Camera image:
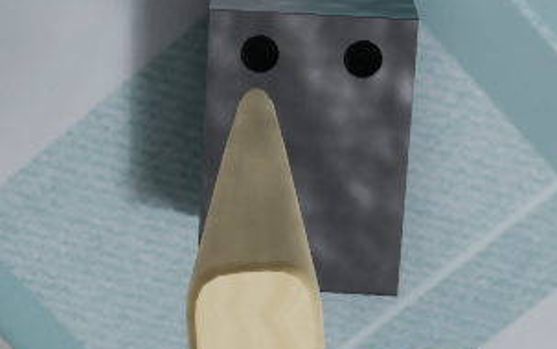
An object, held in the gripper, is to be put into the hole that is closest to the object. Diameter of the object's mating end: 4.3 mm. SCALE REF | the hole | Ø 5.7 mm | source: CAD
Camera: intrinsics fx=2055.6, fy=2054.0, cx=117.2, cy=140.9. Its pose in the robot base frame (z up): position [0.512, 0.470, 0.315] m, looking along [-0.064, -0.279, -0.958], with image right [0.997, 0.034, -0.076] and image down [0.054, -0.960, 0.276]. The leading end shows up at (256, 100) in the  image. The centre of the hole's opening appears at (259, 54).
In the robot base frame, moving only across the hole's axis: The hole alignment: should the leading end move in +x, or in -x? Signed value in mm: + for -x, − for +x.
-0.2
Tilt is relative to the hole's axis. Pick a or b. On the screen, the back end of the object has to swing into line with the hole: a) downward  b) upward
a
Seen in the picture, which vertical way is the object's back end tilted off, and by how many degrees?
Up, 12.5°
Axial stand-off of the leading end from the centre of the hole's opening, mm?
Can't tell exactly when looking along the axis: about 0 to 30 mm. A look from the side would help.
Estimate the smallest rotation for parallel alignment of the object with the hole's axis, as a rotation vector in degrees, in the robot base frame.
[12, 0, 0]
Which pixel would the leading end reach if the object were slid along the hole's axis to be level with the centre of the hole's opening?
(257, 64)
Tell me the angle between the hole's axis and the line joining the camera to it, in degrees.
13.6°
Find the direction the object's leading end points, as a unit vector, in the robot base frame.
[0.00, -0.22, -0.98]
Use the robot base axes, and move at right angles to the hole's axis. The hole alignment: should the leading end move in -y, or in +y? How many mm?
+y, 1.6 mm
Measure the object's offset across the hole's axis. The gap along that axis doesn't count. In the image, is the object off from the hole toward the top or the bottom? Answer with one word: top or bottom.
bottom
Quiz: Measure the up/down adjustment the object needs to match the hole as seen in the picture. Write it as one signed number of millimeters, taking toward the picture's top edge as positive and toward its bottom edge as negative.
+1.5 mm
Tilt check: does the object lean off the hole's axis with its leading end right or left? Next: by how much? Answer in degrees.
Left, 0.4°
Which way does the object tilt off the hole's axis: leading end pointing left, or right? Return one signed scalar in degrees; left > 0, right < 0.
0.4
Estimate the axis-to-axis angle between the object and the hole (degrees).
12.5°
